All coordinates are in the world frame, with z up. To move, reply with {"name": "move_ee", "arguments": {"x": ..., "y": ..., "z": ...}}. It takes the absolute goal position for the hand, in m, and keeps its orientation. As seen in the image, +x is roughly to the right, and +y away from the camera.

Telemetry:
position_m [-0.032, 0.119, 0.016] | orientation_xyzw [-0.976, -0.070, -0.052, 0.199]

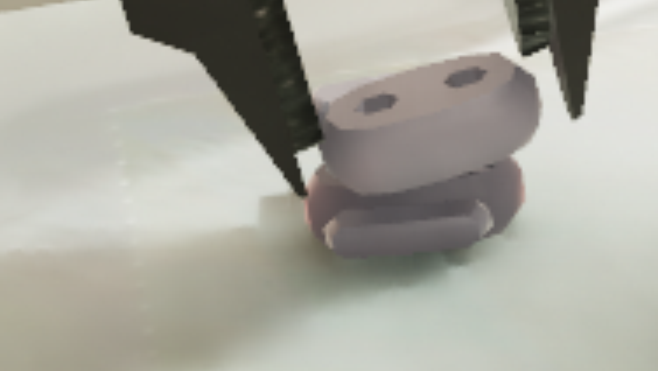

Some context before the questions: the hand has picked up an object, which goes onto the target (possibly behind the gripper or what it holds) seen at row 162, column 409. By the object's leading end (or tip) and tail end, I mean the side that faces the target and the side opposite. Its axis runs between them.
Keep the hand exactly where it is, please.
{"name": "move_ee", "arguments": {"x": -0.032, "y": 0.119, "z": 0.016}}
